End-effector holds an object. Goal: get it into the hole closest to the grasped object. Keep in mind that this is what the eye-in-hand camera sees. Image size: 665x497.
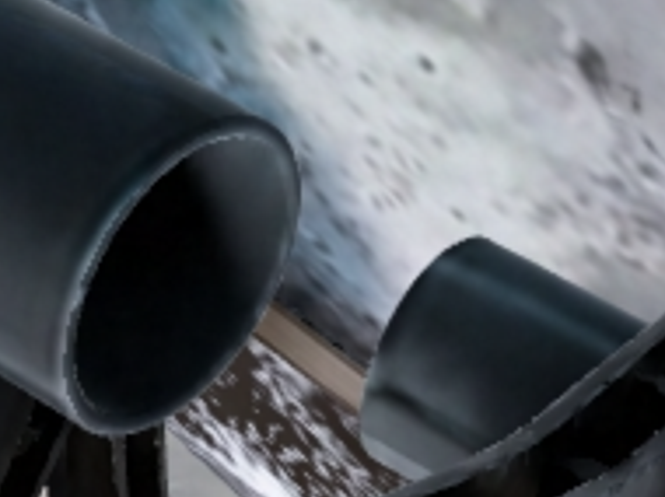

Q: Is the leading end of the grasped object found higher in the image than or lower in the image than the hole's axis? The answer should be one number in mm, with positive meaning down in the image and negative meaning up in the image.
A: -4.9
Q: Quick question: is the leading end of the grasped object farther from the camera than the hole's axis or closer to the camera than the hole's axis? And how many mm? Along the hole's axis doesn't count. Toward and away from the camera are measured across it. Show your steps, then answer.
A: Leading end at (425, 344), hole at (188, 280)
Gap along the axis ≈ 18.1 mm
Pushed straight in, it lands at (246, 241)
Its miss has a component of 29.8 px farther from the camera
Scale that way ≈ 6.32 px/mm
Offset = 29.8 / 6.32 = 4.7 mm
Answer: Farther, 4.7 mm
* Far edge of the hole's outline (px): (253, 315)
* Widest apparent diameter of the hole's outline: 312 px
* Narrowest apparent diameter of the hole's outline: 157 px
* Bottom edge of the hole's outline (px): (107, 415)
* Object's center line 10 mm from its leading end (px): (532, 403)
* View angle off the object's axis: 66 degrees
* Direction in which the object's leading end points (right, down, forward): [-0.83, -0.44, 0.35]
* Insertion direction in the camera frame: [-0.82, -0.45, 0.35]
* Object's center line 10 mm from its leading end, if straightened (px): (531, 405)
